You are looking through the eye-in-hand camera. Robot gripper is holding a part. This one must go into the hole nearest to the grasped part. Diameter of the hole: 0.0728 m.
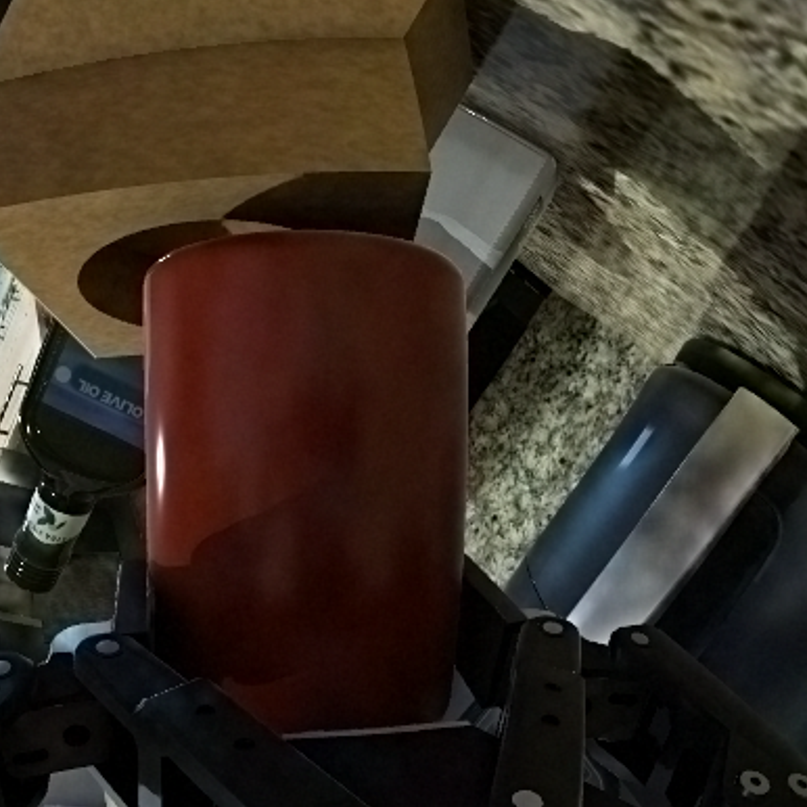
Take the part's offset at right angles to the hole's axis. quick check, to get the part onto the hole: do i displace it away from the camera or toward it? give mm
away from the camera, 26 mm
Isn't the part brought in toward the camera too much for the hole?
Yes
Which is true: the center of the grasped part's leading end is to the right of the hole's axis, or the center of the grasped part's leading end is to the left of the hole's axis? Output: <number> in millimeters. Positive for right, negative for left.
21
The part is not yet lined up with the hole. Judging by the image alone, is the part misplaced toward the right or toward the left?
Toward the right
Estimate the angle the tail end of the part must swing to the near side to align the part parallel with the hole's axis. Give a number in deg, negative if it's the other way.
12.7
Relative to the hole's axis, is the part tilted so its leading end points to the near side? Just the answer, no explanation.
Yes
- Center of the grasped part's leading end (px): (303, 267)
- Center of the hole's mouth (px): (216, 287)
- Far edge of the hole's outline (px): (224, 333)
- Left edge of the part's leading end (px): (151, 270)
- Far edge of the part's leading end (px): (296, 295)
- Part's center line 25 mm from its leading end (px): (306, 376)
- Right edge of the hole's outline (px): (353, 285)
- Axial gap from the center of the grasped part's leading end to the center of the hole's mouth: 7 mm
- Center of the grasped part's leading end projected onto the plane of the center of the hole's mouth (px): (301, 238)
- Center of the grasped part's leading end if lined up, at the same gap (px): (216, 312)
